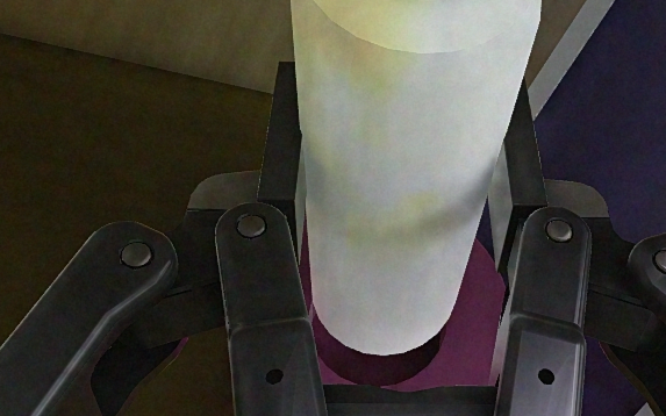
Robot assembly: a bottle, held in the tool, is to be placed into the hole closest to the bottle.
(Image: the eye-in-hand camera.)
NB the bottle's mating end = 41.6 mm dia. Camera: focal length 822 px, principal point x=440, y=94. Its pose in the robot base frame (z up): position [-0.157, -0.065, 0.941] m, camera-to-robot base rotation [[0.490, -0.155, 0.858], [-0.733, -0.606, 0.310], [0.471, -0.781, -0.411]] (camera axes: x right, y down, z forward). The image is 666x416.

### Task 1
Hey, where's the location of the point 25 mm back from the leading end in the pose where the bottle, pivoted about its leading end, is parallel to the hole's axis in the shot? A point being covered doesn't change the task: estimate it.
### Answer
x=391, y=248

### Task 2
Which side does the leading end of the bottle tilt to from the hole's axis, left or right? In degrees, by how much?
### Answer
1.0° right

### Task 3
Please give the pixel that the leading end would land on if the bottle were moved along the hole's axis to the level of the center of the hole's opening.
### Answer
x=379, y=314

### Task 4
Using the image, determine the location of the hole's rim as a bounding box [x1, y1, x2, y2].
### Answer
[308, 252, 447, 387]

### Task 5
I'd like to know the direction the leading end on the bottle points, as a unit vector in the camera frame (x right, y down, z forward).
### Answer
[-0.10, 0.58, 0.81]

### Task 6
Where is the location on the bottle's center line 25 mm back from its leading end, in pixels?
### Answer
x=389, y=247

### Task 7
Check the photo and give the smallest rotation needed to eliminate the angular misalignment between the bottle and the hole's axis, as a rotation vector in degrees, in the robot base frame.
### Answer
[1, 0, 1]

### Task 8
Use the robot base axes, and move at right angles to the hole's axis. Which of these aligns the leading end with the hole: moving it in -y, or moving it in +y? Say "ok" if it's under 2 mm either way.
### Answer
ok

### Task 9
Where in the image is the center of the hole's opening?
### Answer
x=378, y=316

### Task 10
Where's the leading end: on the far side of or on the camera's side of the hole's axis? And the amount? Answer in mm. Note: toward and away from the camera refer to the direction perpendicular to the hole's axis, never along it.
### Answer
0.8 mm to the far side

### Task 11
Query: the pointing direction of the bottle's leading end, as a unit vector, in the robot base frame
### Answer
[0.55, -0.02, -0.83]

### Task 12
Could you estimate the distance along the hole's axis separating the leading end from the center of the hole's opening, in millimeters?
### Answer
25.1

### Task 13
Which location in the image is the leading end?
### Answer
x=385, y=284

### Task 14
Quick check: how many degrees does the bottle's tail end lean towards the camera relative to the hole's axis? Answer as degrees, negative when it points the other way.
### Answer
-0.7

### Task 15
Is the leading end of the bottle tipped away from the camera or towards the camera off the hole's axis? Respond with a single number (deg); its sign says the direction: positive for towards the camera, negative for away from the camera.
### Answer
0.7
